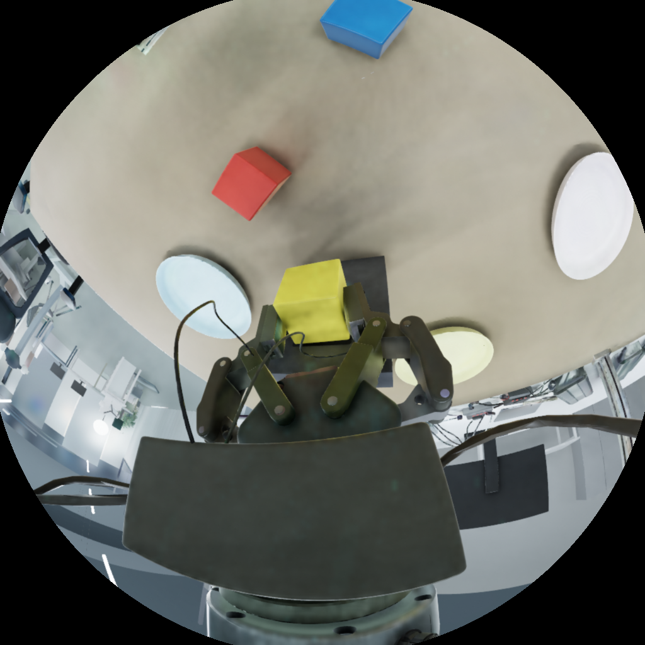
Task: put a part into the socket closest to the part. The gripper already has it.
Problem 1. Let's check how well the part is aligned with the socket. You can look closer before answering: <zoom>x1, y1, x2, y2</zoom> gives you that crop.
<zoom>240, 240, 370, 370</zoom>
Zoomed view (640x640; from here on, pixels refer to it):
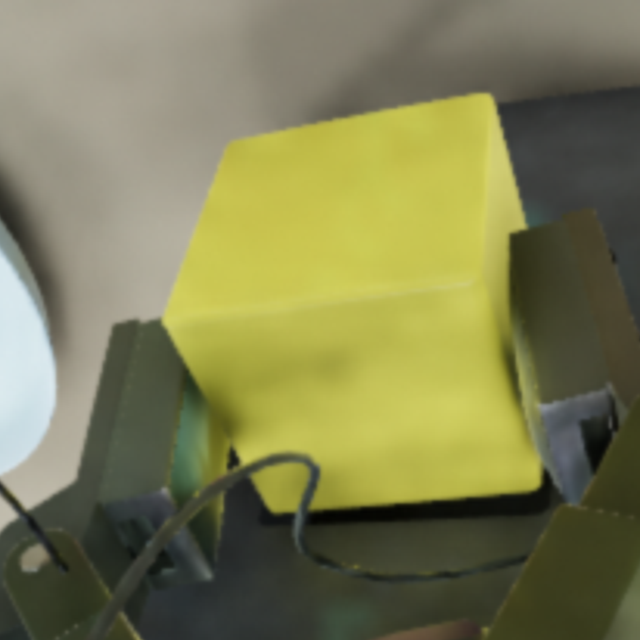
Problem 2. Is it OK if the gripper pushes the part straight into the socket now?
No. Turn the part 3° clockwise, as seen from its tail end. Then guide it straight in.
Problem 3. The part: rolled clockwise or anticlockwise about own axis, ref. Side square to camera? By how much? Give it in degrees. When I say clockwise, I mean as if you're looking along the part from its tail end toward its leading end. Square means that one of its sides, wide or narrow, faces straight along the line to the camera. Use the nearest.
21° clockwise
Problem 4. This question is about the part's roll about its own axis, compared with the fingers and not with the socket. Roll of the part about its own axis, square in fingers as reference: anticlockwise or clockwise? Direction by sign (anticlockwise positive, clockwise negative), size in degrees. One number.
-10
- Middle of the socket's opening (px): (418, 406)
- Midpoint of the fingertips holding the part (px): (362, 295)
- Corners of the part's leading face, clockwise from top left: (311, 330), (546, 298), (542, 494), (270, 519)
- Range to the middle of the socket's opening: 21.2 cm
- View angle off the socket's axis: 45°
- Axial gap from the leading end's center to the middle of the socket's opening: 0.5 mm
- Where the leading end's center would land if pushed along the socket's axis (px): (415, 406)
